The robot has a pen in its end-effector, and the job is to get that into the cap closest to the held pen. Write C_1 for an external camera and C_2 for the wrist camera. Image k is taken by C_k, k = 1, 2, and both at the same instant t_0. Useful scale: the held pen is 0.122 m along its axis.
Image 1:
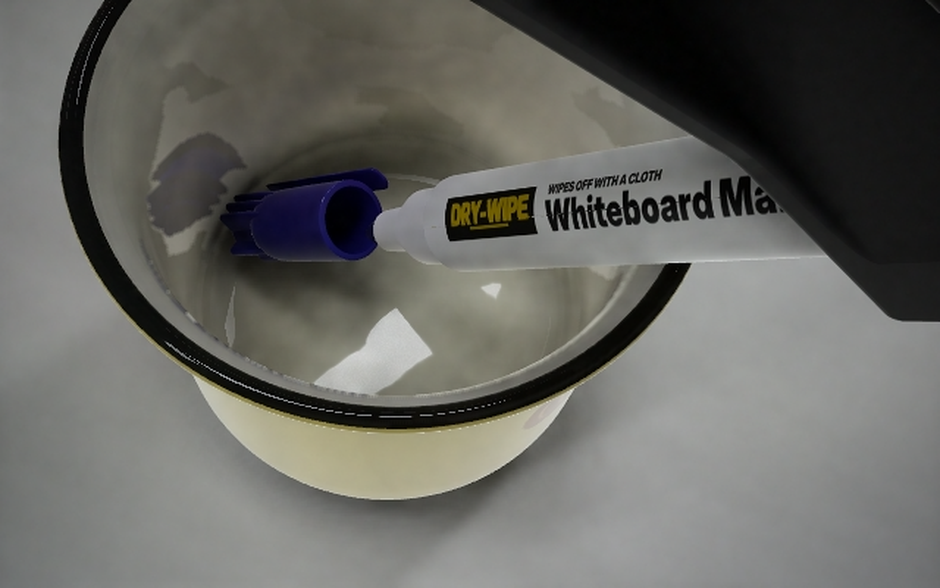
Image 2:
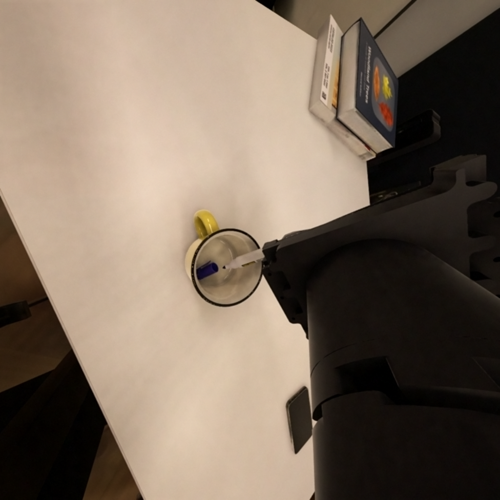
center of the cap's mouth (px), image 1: (353, 220)
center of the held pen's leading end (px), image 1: (368, 233)
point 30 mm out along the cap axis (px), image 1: (459, 211)
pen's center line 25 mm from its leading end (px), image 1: (449, 224)
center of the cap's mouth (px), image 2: (214, 267)
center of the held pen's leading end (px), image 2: (222, 268)
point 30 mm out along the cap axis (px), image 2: (231, 259)
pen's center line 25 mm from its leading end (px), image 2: (236, 263)
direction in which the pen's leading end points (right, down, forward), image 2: [-0.84, 0.32, 0.43]
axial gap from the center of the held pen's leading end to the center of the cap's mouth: 11.5 mm
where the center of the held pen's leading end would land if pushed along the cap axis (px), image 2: (216, 271)
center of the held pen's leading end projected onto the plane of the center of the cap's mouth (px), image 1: (331, 235)
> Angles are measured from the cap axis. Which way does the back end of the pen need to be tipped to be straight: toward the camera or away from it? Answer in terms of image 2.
The back end needs to be tipped away from the camera.
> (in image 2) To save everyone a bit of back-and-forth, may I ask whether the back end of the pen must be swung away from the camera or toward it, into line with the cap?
Away
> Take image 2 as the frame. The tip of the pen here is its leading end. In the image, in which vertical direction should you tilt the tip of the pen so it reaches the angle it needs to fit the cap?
Down
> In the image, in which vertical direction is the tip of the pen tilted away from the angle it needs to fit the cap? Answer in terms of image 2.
Up
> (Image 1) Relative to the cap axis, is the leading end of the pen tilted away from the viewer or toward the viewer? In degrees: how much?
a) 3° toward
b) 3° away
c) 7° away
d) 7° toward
c
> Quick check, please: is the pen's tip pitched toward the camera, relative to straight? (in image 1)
No
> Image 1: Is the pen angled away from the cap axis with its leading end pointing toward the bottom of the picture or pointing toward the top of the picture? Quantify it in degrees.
1° down
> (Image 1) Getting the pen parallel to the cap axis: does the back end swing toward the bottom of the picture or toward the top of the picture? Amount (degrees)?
1° down
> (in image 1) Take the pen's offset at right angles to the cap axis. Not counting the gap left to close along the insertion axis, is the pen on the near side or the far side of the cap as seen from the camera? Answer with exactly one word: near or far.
near
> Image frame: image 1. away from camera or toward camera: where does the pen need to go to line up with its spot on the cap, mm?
away from camera, 5.5 mm
